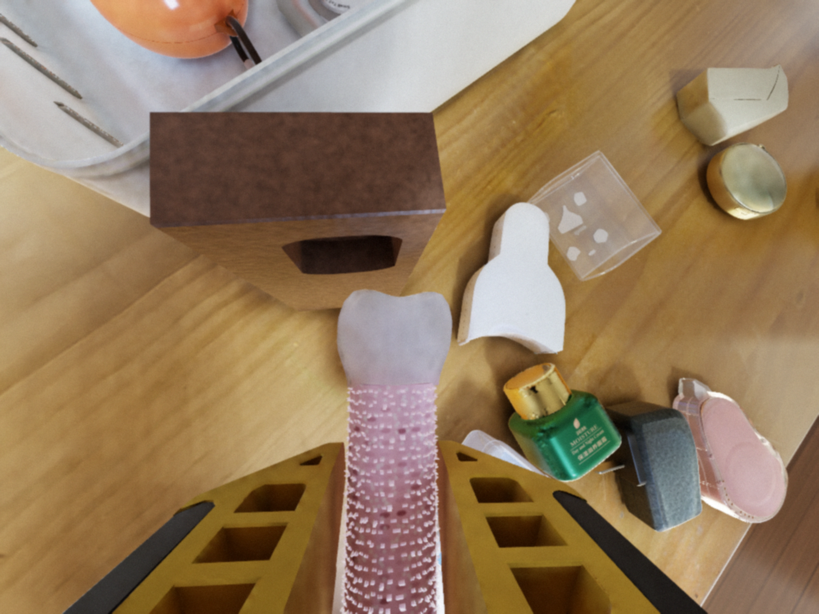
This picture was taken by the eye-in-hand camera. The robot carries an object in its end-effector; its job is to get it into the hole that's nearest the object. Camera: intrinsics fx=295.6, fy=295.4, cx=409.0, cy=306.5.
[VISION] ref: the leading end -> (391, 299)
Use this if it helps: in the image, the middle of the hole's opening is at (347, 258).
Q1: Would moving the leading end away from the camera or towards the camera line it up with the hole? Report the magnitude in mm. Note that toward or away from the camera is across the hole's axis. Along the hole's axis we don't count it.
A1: Towards, 1.4 mm

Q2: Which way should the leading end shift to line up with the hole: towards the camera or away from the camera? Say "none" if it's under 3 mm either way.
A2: none

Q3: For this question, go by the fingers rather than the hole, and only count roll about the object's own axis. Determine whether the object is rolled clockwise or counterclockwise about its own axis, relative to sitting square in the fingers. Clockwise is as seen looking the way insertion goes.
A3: Clockwise

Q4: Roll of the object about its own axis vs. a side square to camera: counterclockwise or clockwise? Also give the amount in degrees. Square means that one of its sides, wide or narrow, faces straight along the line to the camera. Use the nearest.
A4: Clockwise, 7.6 degrees

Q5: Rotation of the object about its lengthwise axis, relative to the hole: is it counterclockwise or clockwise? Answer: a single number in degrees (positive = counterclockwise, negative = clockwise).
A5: -3.3

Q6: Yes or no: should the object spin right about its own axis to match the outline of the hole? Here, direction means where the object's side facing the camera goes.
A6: No

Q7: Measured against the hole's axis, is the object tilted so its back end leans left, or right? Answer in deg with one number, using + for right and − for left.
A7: -6.9

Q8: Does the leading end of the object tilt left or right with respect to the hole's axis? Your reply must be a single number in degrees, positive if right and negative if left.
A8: 6.9
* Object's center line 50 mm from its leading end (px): (389, 485)
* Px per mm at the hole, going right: 3.6
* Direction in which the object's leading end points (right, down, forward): [0.00, -0.99, 0.13]
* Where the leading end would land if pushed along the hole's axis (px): (386, 256)
